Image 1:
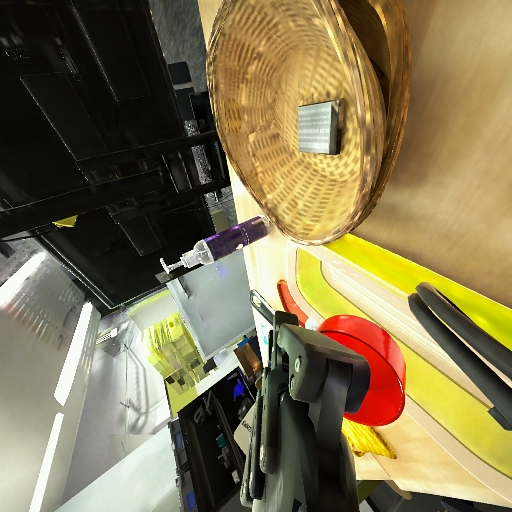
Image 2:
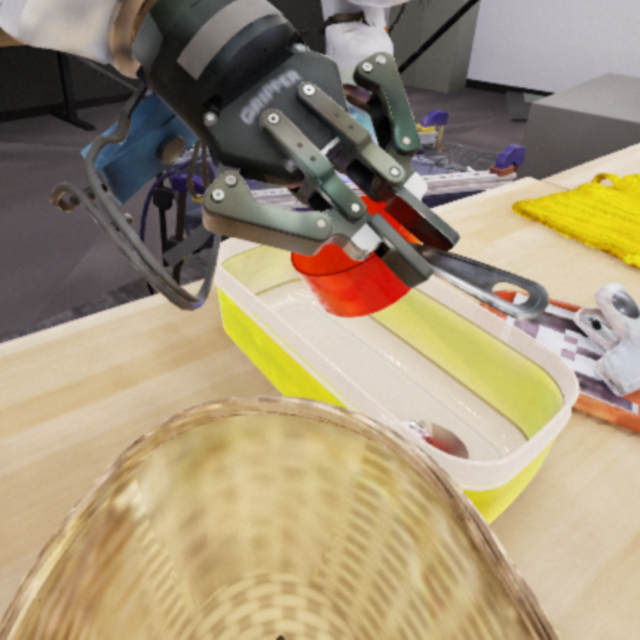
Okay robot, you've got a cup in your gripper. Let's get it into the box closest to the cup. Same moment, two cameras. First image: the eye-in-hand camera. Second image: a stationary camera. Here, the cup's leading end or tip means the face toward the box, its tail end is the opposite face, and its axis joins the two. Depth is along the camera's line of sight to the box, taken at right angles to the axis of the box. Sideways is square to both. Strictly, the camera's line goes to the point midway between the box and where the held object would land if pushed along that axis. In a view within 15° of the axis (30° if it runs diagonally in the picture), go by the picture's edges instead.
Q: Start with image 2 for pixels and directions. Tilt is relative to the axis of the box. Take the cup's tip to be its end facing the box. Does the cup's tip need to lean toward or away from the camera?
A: It needs to lean toward the camera.

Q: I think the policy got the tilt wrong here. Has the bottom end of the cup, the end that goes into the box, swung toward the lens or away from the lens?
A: away

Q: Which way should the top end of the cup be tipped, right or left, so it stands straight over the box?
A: It should be tipped right.

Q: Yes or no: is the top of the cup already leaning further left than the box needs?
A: yes
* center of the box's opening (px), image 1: (370, 339)
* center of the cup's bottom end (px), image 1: (355, 351)
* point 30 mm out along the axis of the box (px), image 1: (348, 359)
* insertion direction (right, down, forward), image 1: [0.83, -0.43, 0.35]
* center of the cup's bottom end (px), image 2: (370, 275)
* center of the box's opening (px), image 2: (366, 302)
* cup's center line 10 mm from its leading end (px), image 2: (363, 263)
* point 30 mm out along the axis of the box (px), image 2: (371, 261)
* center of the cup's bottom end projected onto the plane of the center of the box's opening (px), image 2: (366, 302)
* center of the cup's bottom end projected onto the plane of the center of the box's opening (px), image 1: (369, 338)

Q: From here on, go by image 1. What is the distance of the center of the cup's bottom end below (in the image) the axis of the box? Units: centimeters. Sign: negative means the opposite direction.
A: -0.04
